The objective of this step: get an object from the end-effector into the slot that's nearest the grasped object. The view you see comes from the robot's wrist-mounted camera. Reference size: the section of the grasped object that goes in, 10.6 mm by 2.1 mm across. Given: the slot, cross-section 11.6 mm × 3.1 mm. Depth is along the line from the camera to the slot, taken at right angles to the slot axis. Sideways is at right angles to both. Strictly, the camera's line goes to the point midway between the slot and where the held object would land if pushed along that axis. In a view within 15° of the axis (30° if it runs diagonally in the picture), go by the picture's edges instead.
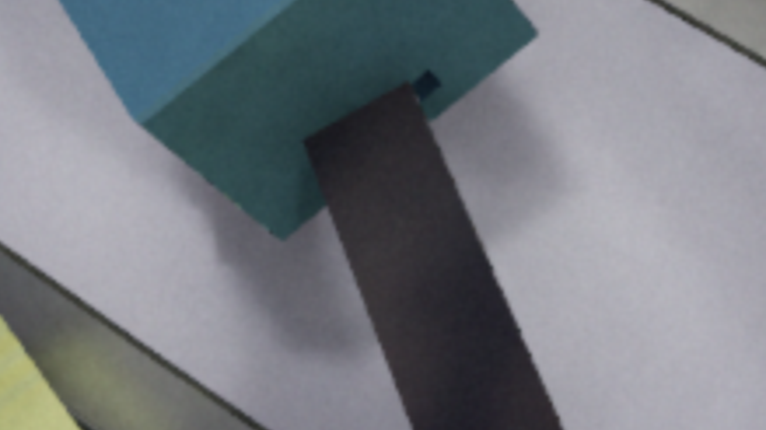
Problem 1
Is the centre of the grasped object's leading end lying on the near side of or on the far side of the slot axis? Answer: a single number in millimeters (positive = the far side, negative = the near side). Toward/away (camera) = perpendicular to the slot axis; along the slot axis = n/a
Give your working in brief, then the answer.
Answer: Leading end at (357, 113), slot at (384, 118)
Gap along the axis ≈ 0.4 mm
Pushed straight in, it lands at (355, 110)
Its miss has a component of 22.6 px to the near side
Scale that way ≈ 6.61 px/mm
Offset = 22.6 / 6.61 = 3.4 mm
Answer: -3.4
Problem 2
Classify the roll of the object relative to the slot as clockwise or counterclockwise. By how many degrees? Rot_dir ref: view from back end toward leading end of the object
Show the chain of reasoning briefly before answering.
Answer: Across its leading end, its midline runs from (303, 140) to (412, 86)
Matched to the slot, that would run from (306, 144) to (409, 83)
So it's rolled about 7° clockwise
Answer: Clockwise, 7°
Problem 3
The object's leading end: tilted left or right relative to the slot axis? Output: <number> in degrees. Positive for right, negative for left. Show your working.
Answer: Leading end at (357, 113)
30 mm back along its center line: (480, 402)
If it were straight, that would be at (540, 371)
The difference has a component of 67.6 px left
At about 12.86 px/mm, that's 67.6 / 12.86 = 5.3 mm
Its back end leans asin(5.3 / 30) = 10° that way, so its leading end points right
Answer: 10
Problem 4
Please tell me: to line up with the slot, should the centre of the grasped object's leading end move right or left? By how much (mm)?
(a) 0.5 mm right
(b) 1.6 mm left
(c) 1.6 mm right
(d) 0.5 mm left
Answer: c
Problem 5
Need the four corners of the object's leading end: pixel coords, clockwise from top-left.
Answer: (299, 134), (408, 80), (415, 92), (307, 146)
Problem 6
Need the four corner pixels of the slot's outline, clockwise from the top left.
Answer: (324, 153), (428, 69), (442, 84), (339, 166)
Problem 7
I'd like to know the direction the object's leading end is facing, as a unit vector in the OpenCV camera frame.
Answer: [-0.32, -0.71, 0.62]
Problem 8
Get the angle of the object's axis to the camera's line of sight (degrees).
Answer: 54°
